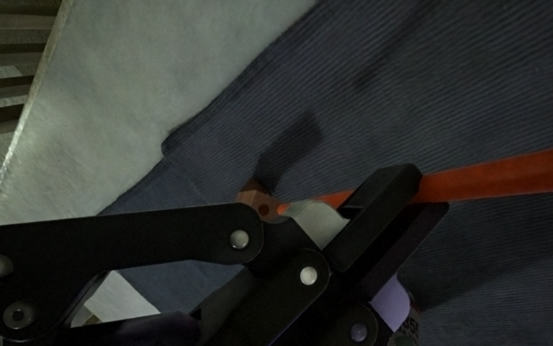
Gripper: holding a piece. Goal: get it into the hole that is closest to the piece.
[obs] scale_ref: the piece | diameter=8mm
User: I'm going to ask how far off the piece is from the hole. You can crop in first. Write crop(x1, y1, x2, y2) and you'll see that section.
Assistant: crop(220, 160, 320, 260)
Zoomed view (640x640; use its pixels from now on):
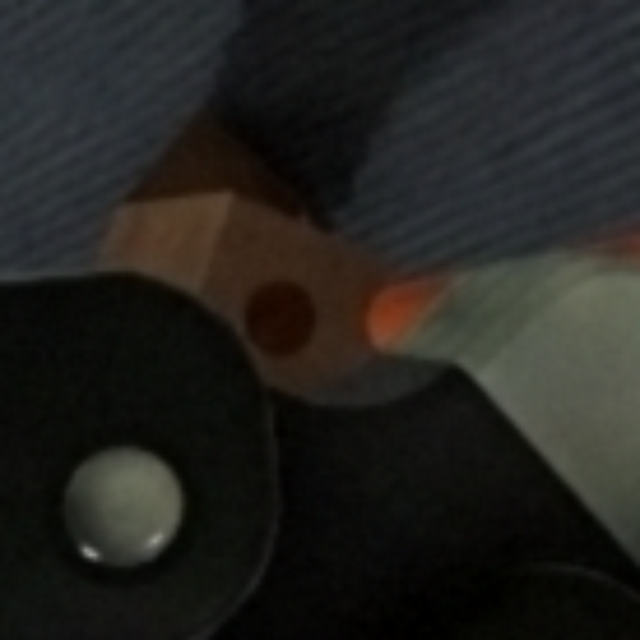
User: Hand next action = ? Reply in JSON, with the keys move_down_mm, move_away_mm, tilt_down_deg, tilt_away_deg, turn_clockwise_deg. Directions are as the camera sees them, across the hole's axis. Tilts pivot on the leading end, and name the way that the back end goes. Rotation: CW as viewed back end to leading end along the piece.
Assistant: {"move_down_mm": -0.3, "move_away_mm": 0.0, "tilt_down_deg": 3, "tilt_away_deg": 10, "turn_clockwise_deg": 0}
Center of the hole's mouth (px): (280, 318)
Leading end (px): (402, 322)
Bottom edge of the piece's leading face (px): (403, 360)
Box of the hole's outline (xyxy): [244, 278, 316, 358]
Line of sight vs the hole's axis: 25°
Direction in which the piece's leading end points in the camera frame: [-0.30, 0.16, 0.94]
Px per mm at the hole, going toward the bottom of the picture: 8.4
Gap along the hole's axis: 30.2 mm
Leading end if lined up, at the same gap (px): (402, 319)
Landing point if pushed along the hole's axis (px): (280, 320)
